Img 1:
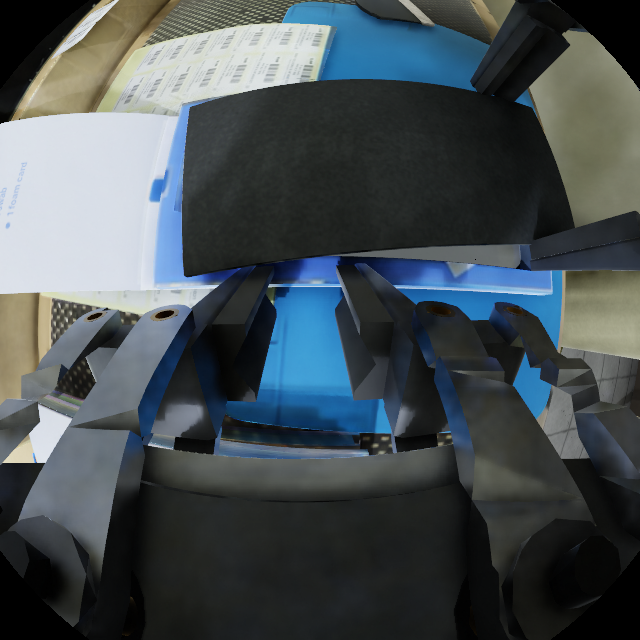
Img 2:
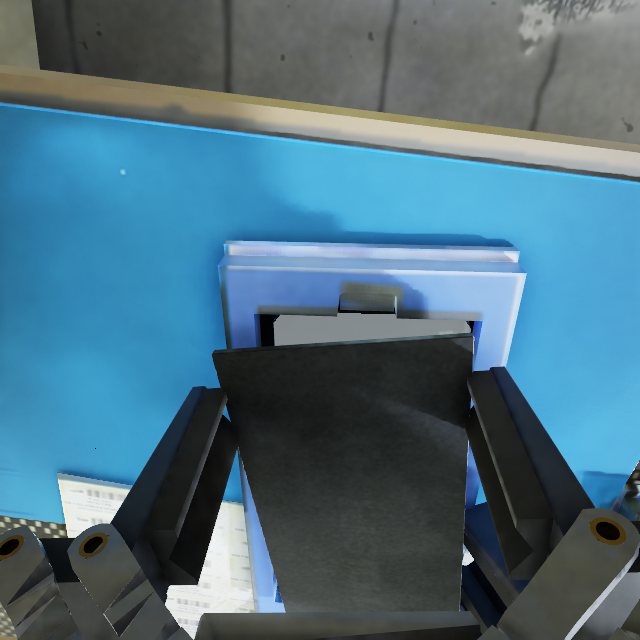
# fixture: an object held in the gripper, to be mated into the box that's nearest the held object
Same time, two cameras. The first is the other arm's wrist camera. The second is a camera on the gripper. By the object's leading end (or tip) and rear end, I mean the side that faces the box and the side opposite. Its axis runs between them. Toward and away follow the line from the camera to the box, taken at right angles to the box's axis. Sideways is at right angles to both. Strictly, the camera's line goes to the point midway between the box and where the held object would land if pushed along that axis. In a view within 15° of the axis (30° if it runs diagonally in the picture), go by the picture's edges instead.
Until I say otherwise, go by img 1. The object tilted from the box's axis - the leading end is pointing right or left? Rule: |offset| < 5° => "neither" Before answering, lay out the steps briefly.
Leading end at (406, 150)
10 mm back along its center line: (413, 135)
If it were straight, that would be at (414, 135)
The difference has a component of 1.1 px left
At about 2.87 px/mm, that's 1.1 / 2.87 = 0.4 mm
Its rear end leans asin(0.4 / 10) = 2° that way, so its leading end points right
Answer: neither
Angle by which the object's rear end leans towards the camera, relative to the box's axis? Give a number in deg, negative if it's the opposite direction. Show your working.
If it were straight, the object would be seen about 39° from end-on
It's seen about 38° from end-on
Its rear end leans 39 - 38 = 1° closer to the camera, so its leading end points farther from the camera
Answer: 1
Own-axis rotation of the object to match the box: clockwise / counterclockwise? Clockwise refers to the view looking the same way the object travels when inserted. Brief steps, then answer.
Across its leading end, its midline runs from (184, 180) to (556, 170)
Matched to the box, that would run from (187, 159) to (561, 189)
So it's rolled about 7° counterclockwise
Answer: Clockwise
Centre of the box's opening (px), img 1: (381, 172)
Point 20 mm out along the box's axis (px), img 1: (394, 149)
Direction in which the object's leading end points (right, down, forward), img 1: [0.01, -0.04, 1.00]
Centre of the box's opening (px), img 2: (357, 486)
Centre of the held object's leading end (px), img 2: (360, 523)
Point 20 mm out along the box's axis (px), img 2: (357, 525)
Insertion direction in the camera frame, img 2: [0.07, -0.48, 0.88]
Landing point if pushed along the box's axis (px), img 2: (360, 479)
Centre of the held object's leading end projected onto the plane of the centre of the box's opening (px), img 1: (391, 175)
